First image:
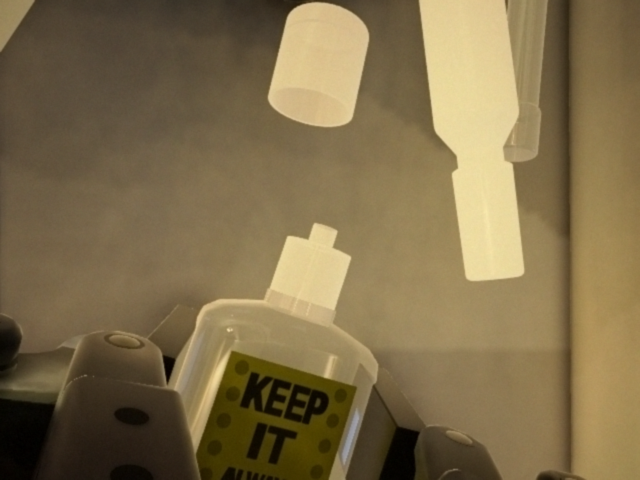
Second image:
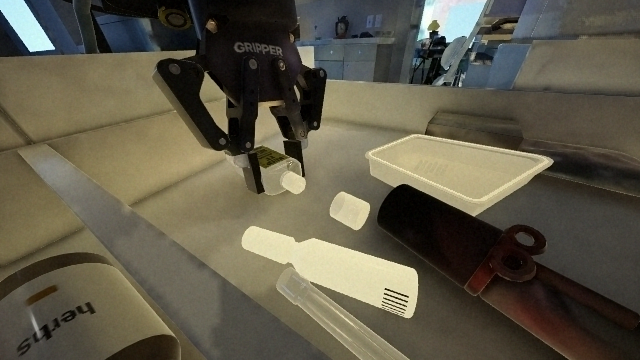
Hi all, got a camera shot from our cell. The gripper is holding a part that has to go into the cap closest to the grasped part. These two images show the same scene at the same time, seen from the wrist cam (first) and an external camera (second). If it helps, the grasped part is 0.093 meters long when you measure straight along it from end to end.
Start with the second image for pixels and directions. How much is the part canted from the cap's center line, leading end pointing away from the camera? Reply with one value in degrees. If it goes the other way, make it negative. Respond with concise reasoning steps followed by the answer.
Leading end at [302, 187]
50 mm back along its center line: [270, 169]
If it were straight, that would be at [266, 169]
The difference has a component of 4.2 px further from the camera
At about 0.76 px/mm, that's 4.2 / 0.76 = 5.5 mm
Its rear end leans asin(5.5 / 50) = 6° that way, so its leading end points nearer to the camera
Final answer: -6

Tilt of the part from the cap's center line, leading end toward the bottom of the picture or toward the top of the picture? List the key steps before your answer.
Leading end at [302, 187]
50 mm back along its center line: [270, 169]
If it were straight, that would be at [266, 169]
The difference has a component of 1.5 px toward the top of the picture
At about 1.0 px/mm, that's 1.5 / 1.0 = 1.5 mm
Its rear end leans asin(1.5 / 50) = 2° that way, so its leading end points toward the bottom of the picture
Final answer: Down

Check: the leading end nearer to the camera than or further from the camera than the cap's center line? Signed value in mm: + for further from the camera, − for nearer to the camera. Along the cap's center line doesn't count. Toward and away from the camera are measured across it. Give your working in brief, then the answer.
The second image: leading end at [302, 187], cap at [338, 204]
The first image: leading end at [325, 227], cap at [310, 107]
Let g be the gap along the axis, d the offset away from the second image's camera, and s the offset downward in the second image
s ≈ 1.0 mm
In the second image it looks 33.2 mm out along the axis: 0.9 g - 0.43 d = 33.2
In the first image it looks 9.9 mm across the axis (right is positive): -0.8 d + 0.6 s = 9.9
Solving: g = 31.3 mm, d = -11.6 mm
Final answer: -11.6
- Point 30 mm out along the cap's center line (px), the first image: [285, 218]
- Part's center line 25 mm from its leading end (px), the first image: [292, 328]
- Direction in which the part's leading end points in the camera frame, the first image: [0.31, -0.94, 0.12]
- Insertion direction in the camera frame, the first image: [0.21, -0.97, 0.16]
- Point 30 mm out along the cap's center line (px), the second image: [310, 190]
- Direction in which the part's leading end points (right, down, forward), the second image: [0.69, 0.33, -0.64]
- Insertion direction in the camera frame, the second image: [0.76, 0.34, -0.55]
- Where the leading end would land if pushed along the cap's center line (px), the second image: [331, 202]
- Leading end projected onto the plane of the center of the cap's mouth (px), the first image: [351, 107]
